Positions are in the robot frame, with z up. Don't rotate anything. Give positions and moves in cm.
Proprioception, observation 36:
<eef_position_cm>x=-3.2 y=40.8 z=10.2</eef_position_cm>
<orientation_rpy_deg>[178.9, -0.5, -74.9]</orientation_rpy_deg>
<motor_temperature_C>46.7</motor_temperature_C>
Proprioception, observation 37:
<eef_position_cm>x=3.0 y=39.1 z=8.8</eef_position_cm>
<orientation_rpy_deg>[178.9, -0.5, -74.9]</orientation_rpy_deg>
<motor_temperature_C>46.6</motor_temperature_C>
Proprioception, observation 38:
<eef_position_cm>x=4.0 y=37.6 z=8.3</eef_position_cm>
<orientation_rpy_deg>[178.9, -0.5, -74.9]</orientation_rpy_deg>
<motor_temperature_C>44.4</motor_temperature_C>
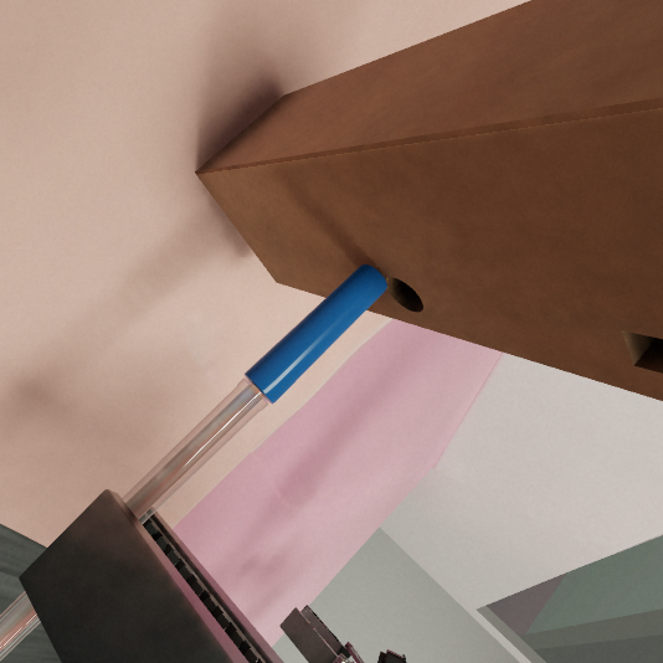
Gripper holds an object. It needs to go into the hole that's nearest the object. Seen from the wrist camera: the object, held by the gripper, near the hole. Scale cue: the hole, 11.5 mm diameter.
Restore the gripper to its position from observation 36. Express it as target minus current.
x=-7.2 y=3.2 z=1.9

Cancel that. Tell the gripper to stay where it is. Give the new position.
x=4.0 y=37.6 z=8.3
